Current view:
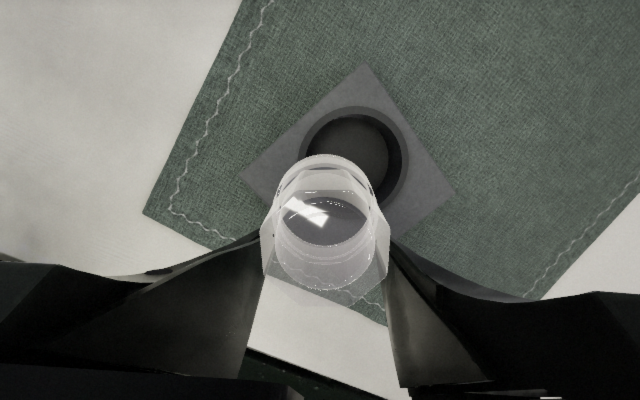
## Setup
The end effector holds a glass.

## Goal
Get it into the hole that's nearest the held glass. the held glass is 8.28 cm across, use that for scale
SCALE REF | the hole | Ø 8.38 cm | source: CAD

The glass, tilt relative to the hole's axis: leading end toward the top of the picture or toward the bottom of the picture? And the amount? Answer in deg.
Down, 1°
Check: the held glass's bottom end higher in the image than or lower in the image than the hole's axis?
Lower
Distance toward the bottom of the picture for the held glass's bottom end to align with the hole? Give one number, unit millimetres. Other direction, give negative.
-31
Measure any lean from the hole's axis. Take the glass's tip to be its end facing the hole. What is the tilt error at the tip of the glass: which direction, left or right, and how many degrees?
Right, 5°
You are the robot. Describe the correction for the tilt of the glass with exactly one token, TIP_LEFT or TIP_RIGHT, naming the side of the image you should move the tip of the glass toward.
TIP_LEFT
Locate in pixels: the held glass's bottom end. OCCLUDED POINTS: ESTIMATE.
[324, 203]
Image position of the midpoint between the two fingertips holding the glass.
[325, 230]
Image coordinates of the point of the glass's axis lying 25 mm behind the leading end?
[324, 212]
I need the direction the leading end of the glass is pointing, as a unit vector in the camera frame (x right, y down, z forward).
[0.02, -0.26, 0.97]
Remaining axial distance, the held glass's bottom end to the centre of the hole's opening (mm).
Hard to tell from nearly end-on: about 0 to 18 mm. A side view would settle it.
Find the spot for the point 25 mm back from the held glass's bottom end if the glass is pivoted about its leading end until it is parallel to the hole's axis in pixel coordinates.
[327, 212]
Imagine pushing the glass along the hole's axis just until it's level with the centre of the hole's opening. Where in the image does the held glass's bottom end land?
[324, 201]
